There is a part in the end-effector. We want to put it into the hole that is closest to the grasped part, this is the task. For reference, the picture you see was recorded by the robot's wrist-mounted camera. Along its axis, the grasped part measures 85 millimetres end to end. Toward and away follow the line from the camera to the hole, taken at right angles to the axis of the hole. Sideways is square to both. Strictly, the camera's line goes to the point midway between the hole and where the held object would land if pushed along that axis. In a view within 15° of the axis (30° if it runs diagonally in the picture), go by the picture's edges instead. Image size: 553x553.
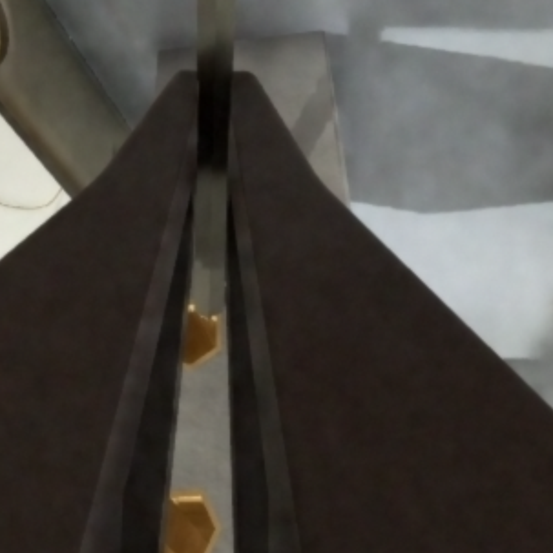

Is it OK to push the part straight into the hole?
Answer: No. Tilt the part's rear end 16° left and 5° closer to the camera, pivoting on its leading end. Shift the part 5 mm left and 2 mm closer to the camera. Then slide it straight in.
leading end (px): (208, 303)
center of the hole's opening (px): (190, 333)
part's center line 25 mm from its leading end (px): (214, 194)
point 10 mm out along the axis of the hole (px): (176, 307)
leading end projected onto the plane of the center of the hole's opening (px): (209, 305)
